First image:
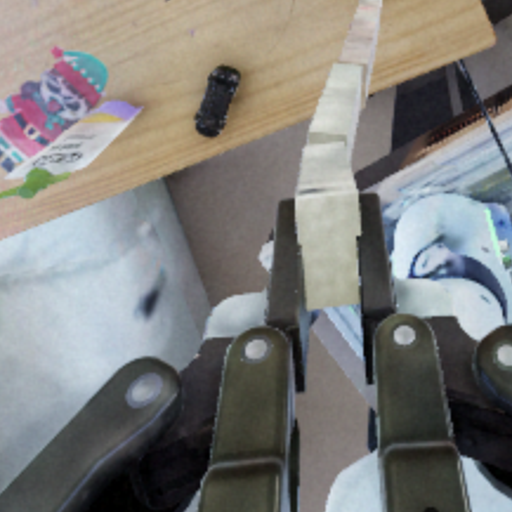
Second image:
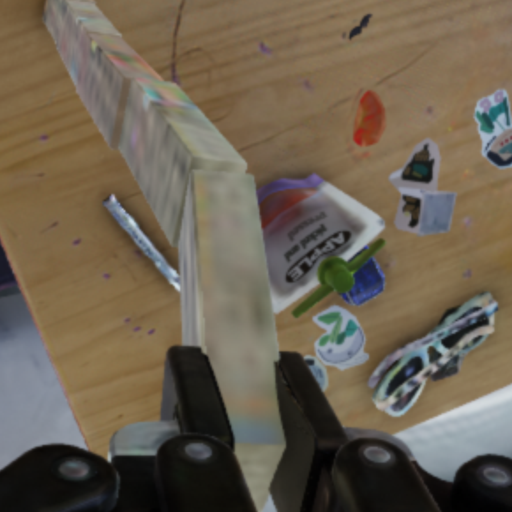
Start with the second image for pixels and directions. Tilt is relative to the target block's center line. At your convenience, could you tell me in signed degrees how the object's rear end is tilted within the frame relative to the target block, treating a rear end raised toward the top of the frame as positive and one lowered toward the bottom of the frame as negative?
-17°

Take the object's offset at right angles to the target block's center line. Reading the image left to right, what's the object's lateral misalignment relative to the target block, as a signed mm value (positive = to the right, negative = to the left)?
-1.0 mm

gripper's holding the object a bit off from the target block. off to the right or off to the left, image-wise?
to the left

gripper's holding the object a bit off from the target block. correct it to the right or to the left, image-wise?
to the right

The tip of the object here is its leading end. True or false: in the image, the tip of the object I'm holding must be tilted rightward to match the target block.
False

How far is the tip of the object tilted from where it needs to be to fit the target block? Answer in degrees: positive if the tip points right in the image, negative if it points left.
+11°

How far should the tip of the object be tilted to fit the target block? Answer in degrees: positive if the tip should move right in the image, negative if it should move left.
-11°

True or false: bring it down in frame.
True

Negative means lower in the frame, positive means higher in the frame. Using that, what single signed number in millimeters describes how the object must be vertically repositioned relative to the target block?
-1.8 mm

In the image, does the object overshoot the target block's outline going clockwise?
No.

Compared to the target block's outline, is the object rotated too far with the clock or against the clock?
against
